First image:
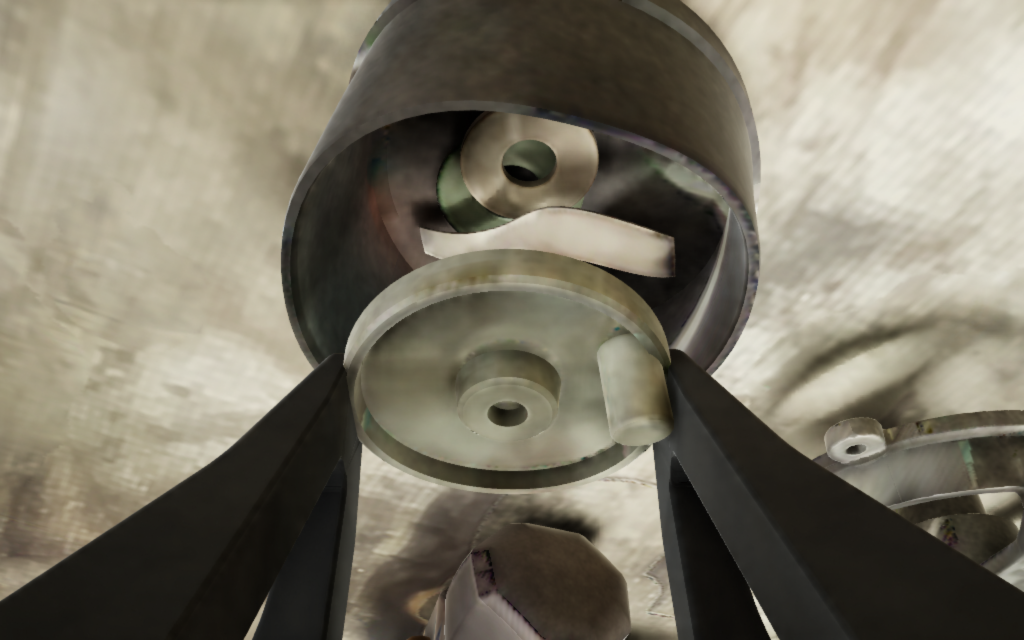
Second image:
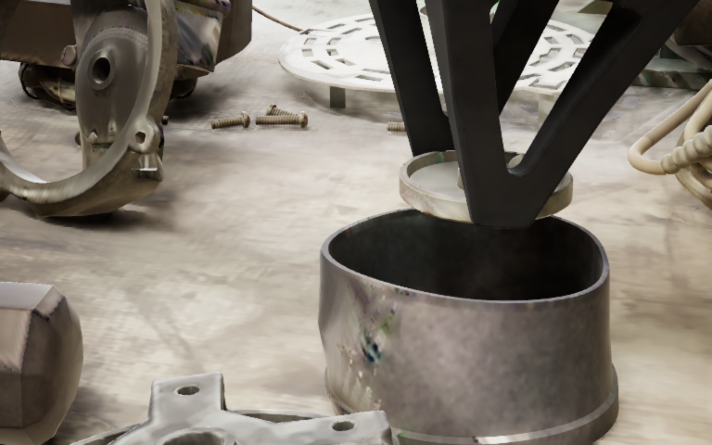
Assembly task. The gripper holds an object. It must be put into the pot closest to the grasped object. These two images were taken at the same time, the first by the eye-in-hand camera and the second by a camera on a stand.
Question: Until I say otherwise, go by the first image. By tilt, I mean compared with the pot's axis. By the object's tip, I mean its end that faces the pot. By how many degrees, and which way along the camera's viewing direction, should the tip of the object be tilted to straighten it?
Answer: 2° away from the camera

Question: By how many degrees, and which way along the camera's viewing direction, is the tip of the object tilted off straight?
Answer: 2° toward the camera

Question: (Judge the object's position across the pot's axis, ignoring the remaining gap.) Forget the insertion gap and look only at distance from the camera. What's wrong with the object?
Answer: Too close to the camera.

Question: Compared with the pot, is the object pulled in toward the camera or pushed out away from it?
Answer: Pulled in
